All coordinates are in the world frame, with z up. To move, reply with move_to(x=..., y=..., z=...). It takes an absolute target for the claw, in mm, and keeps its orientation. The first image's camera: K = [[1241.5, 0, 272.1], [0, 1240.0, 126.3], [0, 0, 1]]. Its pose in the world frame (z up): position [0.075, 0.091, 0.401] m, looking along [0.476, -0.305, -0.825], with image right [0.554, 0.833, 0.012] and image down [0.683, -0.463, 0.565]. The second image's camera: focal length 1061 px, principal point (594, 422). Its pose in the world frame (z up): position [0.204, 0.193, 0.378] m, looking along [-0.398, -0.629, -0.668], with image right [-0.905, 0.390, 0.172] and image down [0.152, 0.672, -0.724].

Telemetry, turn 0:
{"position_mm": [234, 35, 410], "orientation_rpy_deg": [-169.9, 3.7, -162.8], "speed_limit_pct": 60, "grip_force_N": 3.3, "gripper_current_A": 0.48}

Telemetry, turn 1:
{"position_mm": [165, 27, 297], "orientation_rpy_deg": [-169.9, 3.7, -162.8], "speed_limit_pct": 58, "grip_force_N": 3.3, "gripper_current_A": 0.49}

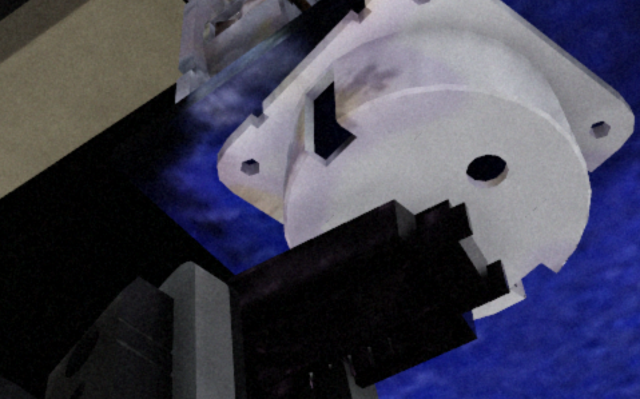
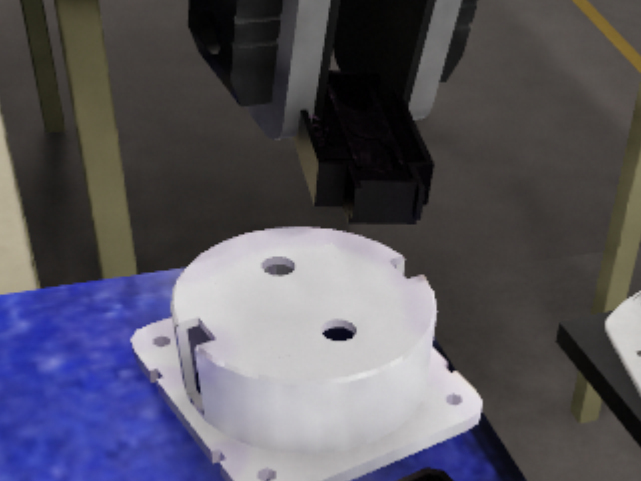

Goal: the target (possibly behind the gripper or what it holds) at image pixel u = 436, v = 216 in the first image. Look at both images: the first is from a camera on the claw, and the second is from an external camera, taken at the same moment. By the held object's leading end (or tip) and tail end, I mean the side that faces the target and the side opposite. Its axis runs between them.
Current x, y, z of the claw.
[165, 27, 297]
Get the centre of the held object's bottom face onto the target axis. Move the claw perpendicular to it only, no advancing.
move_to(x=175, y=37, z=297)
